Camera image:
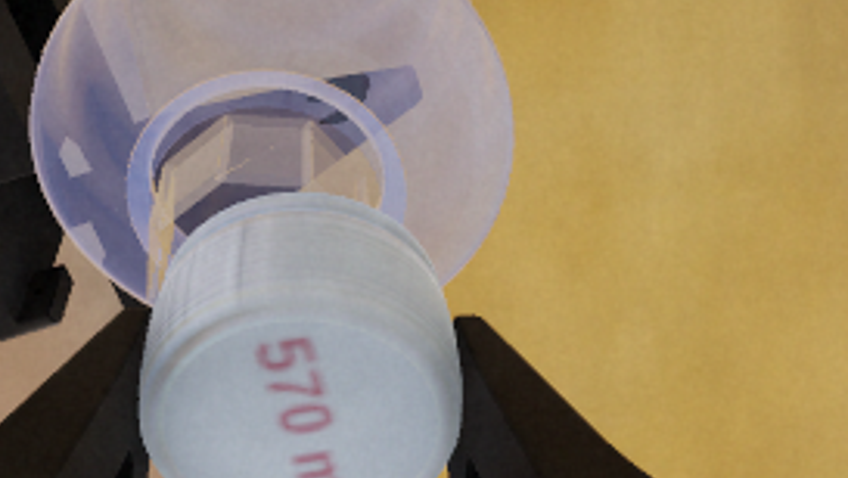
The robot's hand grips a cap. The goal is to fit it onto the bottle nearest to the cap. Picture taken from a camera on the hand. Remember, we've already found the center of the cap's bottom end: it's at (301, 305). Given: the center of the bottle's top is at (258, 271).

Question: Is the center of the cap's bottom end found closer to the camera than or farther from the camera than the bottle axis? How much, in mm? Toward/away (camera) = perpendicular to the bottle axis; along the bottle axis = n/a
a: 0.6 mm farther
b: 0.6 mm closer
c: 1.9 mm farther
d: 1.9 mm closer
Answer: c
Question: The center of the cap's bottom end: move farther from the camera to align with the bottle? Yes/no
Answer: no
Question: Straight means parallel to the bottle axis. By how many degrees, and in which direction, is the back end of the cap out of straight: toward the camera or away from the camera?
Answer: 4°, away from the camera
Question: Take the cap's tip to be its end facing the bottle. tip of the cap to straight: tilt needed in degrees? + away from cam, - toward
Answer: +4°
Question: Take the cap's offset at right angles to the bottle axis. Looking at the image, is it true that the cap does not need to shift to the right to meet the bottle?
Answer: Yes
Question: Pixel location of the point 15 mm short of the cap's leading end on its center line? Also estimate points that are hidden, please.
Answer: (300, 402)
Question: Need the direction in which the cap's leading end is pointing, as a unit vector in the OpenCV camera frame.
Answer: [-0.01, -0.45, 0.90]
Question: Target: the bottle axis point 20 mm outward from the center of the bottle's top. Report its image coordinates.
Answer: (249, 386)
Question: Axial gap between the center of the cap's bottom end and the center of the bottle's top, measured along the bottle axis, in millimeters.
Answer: 3.7 mm
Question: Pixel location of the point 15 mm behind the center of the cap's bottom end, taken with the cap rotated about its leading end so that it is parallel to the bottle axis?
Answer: (300, 394)
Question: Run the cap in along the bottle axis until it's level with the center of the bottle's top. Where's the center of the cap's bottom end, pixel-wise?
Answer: (301, 286)
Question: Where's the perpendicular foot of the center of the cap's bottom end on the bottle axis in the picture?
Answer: (257, 290)
